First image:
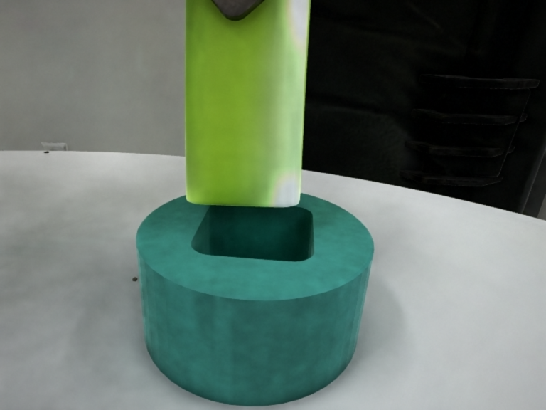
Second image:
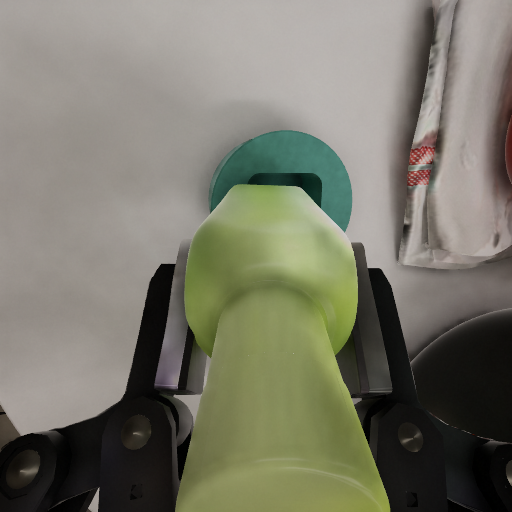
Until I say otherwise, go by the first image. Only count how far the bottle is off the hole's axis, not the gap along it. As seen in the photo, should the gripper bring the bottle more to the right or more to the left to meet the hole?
It should bring it more to the right.
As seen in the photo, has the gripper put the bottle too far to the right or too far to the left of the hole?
It has put it too far to the left.
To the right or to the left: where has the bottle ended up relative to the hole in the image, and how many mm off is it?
To the left, 4 mm
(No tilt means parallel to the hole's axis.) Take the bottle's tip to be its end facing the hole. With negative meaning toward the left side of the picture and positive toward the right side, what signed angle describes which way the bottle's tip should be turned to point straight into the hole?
-2°
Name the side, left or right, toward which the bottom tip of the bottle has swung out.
right
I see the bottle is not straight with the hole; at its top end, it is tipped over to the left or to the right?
It is tipped to the left.
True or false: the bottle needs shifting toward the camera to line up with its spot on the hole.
True
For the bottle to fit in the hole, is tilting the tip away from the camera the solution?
Yes
